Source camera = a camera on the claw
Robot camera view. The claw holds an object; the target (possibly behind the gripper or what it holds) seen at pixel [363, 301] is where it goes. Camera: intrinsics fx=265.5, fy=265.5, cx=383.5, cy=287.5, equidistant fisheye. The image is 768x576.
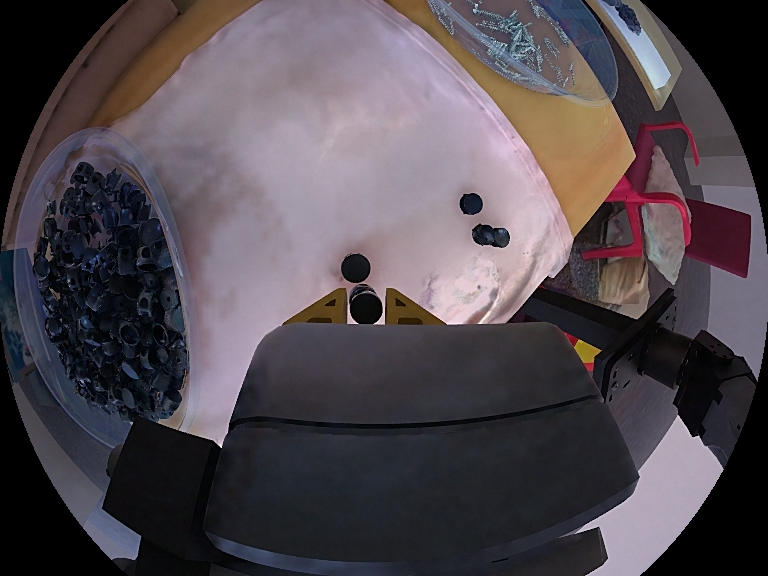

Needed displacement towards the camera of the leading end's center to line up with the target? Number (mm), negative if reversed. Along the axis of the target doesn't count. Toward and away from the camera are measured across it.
0

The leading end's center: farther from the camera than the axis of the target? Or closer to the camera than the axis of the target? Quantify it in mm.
0 mm

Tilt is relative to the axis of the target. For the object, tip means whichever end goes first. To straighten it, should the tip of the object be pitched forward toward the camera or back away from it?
The tip should be pitched forward toward the camera.

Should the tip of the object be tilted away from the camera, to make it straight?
No

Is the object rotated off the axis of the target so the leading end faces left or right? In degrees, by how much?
right, 3°
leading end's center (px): (365, 305)
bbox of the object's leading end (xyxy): [350, 290, 381, 320]
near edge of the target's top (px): (358, 287)
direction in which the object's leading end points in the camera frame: [-0.08, -0.13, 0.99]
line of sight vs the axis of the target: 15°
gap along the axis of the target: 9 mm
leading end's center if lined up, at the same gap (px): (365, 305)
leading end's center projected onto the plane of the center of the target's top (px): (364, 301)
